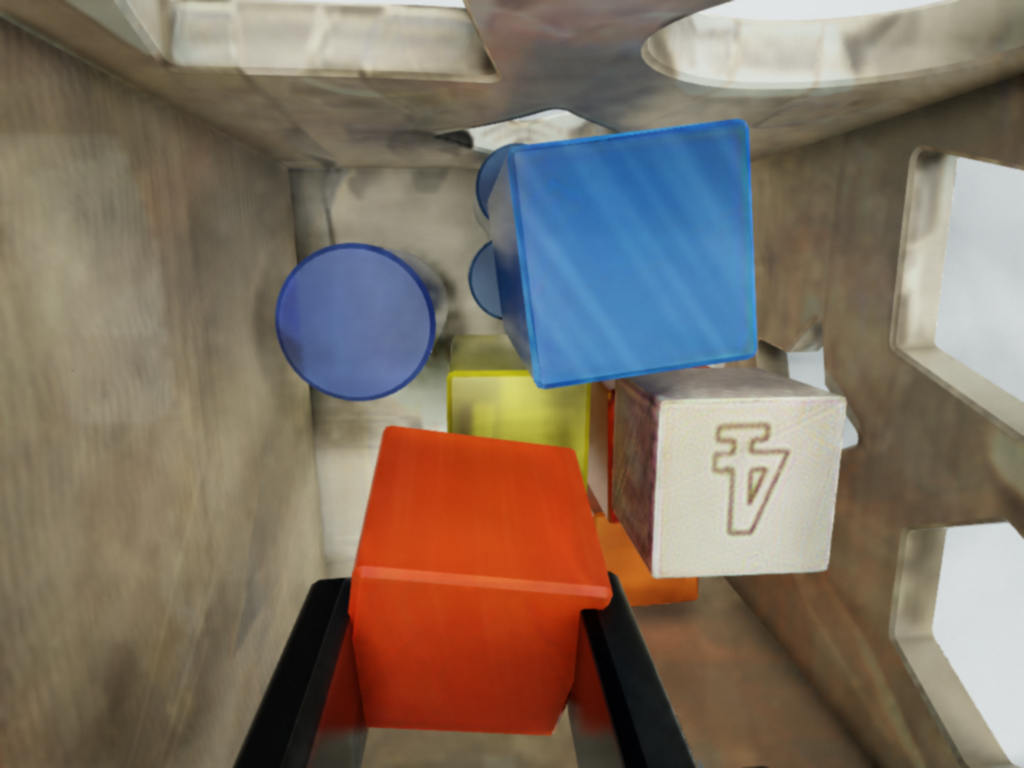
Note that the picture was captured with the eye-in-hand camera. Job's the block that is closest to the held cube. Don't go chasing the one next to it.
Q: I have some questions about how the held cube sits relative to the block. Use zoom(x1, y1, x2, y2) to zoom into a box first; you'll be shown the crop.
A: zoom(230, 280, 660, 710)
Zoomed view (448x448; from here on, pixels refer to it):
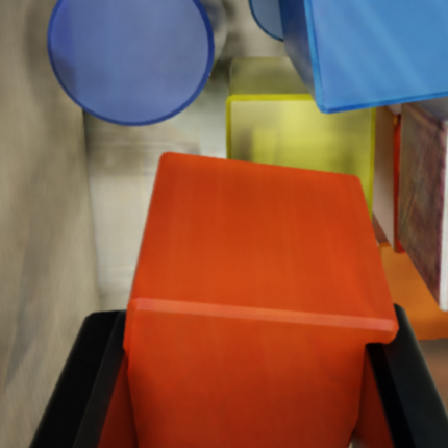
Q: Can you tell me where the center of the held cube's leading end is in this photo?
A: [247, 236]
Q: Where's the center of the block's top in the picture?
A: [301, 168]
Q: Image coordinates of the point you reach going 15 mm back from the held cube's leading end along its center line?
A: [247, 315]
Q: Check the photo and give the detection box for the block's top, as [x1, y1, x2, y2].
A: [224, 94, 378, 240]
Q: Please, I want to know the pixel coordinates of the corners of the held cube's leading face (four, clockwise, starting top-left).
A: [160, 147], [361, 172], [318, 310], [143, 294]
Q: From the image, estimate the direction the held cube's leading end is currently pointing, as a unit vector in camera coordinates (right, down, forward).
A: [-0.07, -0.50, 0.86]
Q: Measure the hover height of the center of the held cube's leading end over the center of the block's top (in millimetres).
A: 23
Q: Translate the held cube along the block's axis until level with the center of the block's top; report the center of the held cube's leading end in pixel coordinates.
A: [246, 187]
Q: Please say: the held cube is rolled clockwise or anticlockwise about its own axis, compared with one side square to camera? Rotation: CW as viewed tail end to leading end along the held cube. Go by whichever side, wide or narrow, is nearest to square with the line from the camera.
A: clockwise
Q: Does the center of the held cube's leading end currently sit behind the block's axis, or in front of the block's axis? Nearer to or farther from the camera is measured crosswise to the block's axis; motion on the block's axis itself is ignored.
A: behind
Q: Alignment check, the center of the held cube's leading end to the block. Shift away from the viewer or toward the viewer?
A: toward
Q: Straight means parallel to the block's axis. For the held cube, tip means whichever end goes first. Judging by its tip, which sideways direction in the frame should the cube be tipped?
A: Left
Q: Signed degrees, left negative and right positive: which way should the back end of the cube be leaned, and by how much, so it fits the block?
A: +3°
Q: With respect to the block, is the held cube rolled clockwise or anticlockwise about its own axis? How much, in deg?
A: 10° clockwise
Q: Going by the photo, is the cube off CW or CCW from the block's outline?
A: It's off 10° CW.
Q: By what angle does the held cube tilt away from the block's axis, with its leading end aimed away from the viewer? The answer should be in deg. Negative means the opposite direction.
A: -18
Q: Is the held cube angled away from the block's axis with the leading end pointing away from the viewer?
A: no
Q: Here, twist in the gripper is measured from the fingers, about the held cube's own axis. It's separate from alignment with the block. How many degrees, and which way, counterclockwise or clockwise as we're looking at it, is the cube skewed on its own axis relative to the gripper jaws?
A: 10 degrees clockwise
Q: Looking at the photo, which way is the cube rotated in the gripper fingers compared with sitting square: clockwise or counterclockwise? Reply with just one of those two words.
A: clockwise
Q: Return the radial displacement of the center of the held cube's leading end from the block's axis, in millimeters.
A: 11
